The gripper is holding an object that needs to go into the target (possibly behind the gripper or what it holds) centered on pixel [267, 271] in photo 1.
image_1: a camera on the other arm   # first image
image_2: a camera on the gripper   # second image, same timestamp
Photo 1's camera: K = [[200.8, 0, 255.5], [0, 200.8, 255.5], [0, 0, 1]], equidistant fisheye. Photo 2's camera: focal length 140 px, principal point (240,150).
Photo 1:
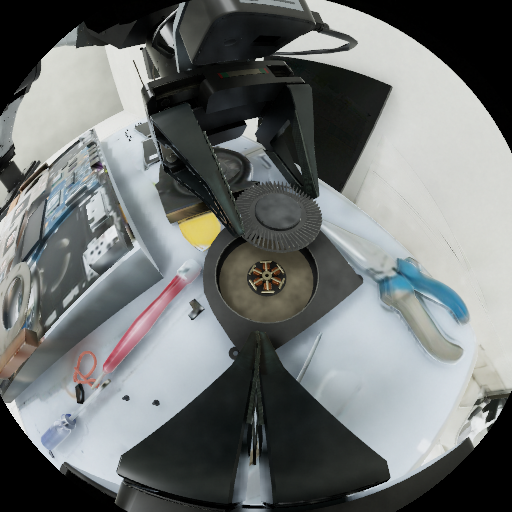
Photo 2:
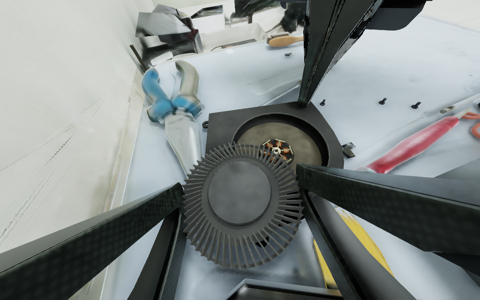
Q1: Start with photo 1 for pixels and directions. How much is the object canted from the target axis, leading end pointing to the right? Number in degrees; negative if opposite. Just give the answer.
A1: -1
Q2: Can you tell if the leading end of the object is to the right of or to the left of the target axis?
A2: right
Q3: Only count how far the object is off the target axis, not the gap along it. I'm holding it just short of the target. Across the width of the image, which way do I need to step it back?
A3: To the left.
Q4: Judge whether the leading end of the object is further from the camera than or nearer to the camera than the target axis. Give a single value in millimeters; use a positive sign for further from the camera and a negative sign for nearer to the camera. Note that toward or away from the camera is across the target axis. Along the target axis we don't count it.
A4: 39.7
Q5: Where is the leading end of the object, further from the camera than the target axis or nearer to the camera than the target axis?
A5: further
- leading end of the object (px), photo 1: (277,214)
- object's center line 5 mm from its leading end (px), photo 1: (278,209)
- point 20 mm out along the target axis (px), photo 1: (269,253)
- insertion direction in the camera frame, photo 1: [0.01, 0.50, 0.87]
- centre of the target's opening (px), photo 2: (277,145)
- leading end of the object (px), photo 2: (240,192)
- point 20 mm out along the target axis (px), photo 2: (283,123)
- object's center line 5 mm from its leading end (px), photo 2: (238,188)
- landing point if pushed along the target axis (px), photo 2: (240,195)
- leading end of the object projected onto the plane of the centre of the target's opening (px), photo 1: (277,219)
